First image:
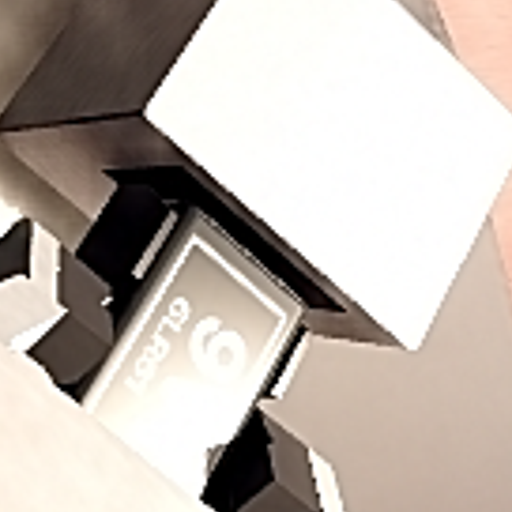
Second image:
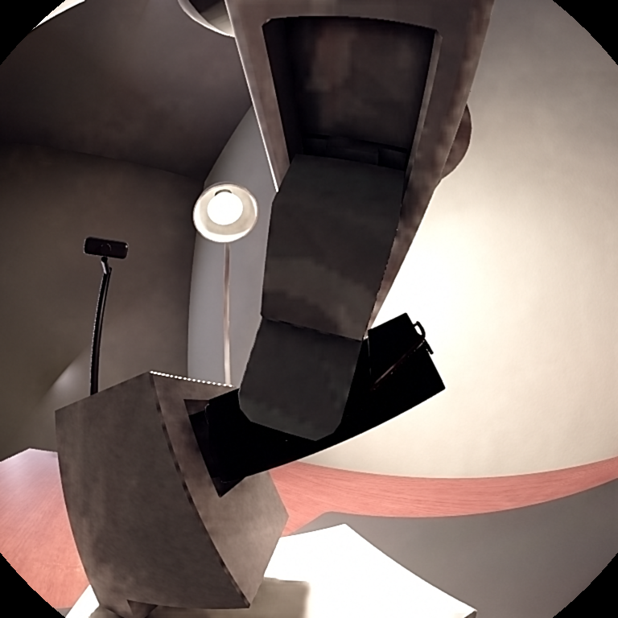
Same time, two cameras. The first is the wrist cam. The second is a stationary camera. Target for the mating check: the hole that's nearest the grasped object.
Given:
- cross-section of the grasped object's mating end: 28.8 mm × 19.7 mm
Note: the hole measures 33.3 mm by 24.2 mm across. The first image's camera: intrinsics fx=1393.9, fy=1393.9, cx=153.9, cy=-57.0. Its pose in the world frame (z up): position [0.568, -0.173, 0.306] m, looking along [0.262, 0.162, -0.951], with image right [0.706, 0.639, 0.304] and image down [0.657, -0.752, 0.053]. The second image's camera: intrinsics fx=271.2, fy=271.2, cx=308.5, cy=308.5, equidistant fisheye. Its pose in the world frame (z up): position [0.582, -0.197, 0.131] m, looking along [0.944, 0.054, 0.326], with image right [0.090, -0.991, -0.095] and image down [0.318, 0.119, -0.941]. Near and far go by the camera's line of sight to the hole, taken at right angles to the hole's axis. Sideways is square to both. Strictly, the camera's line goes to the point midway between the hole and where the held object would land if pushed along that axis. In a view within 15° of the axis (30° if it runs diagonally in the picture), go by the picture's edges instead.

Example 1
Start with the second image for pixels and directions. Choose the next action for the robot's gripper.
Twist the grasped object 2° counterclockwise, as seen from its rear end. Then slide it straight in.
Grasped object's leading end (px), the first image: [220, 244]
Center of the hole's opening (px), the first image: [221, 239]
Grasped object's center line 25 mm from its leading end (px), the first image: [128, 396]
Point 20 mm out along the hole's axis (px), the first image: [147, 359]
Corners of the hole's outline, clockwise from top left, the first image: [100, 169], [180, 165], [348, 313], [255, 302]
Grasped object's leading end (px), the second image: [229, 440]
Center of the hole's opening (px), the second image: [227, 440]
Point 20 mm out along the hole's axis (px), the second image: [293, 417]
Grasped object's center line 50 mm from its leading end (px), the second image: [396, 370]
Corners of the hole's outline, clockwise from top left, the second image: [183, 399], [233, 400], [258, 465], [219, 498]
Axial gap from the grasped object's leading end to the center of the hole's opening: 0.6 mm
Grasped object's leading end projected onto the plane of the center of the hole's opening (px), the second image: [228, 440]
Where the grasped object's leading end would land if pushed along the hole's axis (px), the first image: [222, 240]
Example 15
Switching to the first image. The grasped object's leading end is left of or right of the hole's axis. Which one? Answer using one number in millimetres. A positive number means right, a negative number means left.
0.3
